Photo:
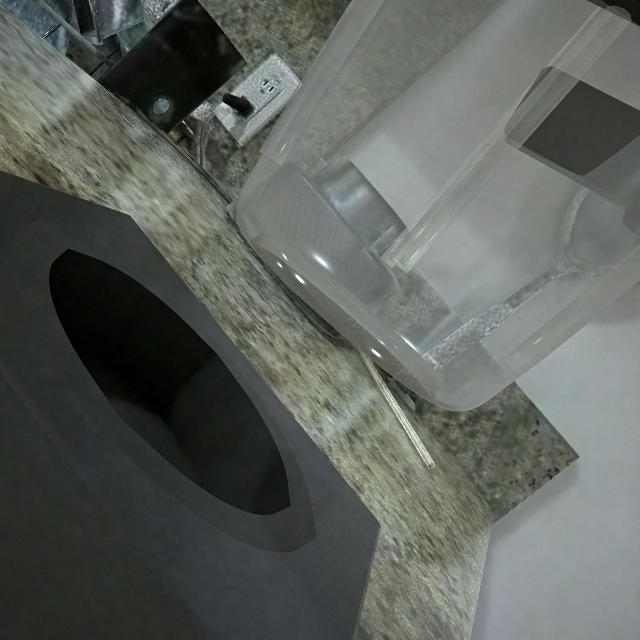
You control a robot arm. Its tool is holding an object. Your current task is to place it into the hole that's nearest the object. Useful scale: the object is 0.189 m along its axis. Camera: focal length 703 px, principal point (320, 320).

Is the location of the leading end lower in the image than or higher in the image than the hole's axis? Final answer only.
Lower

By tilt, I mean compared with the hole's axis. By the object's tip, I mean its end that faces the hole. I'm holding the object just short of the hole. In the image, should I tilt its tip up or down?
Up

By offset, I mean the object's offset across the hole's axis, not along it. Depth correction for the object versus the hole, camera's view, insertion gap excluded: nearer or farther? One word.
farther

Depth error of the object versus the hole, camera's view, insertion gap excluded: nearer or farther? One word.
nearer
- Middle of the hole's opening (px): (180, 377)
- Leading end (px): (341, 319)
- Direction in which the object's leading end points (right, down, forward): [-0.65, 0.75, 0.10]
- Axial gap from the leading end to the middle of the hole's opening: 37.9 mm
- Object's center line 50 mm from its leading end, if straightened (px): (522, 165)
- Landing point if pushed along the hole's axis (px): (212, 427)
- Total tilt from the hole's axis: 8°
